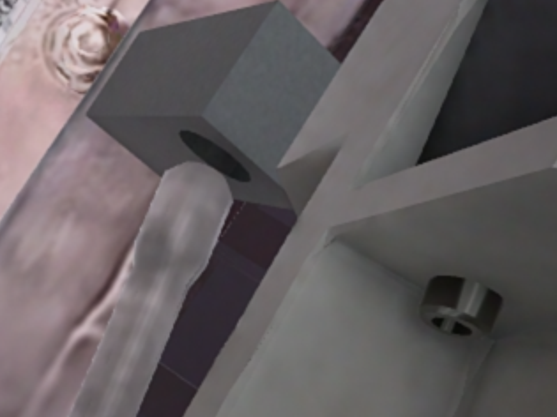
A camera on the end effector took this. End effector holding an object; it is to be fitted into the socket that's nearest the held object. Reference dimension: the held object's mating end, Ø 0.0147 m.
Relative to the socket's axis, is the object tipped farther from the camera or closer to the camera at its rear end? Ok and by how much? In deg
closer, 14 deg
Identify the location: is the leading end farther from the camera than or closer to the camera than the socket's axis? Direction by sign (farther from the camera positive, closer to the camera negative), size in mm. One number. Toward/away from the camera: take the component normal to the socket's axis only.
-4
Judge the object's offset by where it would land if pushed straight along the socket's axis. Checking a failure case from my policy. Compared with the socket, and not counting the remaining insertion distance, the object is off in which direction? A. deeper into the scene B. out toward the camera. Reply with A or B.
B
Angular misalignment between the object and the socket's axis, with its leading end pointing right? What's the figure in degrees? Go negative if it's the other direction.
-11
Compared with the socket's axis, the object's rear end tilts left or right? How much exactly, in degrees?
right, 11 deg
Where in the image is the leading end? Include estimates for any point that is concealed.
[203, 175]
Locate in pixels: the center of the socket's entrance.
[214, 156]
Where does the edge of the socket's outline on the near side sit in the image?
[221, 147]
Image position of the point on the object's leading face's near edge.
[210, 163]
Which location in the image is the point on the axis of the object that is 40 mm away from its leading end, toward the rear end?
[127, 355]
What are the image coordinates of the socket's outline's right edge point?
[250, 181]
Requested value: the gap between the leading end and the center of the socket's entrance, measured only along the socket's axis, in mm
5 mm
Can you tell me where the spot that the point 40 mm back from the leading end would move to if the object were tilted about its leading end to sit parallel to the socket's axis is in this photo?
[91, 341]
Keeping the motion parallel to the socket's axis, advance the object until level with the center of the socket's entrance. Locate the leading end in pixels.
[218, 153]
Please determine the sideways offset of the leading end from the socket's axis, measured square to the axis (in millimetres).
4 mm
